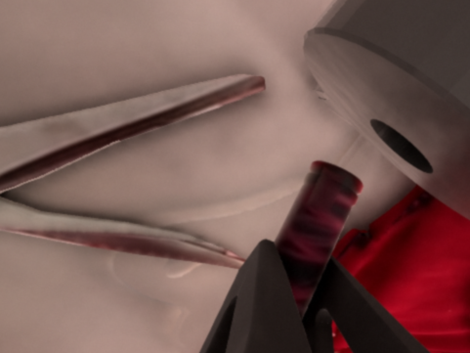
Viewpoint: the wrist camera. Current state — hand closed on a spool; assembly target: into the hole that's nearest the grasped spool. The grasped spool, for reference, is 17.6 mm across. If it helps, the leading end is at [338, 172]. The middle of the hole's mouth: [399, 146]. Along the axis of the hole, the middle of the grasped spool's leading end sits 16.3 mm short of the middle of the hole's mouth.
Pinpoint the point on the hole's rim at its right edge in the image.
[430, 173]
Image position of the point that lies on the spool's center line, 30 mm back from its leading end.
[295, 264]
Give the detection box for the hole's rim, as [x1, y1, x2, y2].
[370, 119, 432, 173]
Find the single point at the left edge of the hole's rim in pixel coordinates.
[370, 120]
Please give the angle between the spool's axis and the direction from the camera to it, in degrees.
79°
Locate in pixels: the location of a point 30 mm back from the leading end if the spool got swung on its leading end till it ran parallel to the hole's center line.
[275, 240]
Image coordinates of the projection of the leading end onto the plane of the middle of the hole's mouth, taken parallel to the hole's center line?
[375, 132]
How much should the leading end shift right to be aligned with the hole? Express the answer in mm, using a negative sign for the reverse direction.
7.7
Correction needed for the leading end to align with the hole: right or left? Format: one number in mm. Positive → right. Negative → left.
7.7
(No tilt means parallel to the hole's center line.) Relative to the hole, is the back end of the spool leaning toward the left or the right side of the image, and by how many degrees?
Toward the right side, 18 degrees
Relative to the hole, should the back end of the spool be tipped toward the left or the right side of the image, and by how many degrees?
Toward the left side, 18 degrees
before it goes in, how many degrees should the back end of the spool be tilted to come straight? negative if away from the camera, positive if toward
-14°
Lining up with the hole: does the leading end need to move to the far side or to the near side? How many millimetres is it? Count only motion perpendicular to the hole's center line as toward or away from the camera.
Near side, 8.4 mm
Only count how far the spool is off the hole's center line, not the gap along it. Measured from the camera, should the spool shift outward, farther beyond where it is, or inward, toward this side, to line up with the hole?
Inward
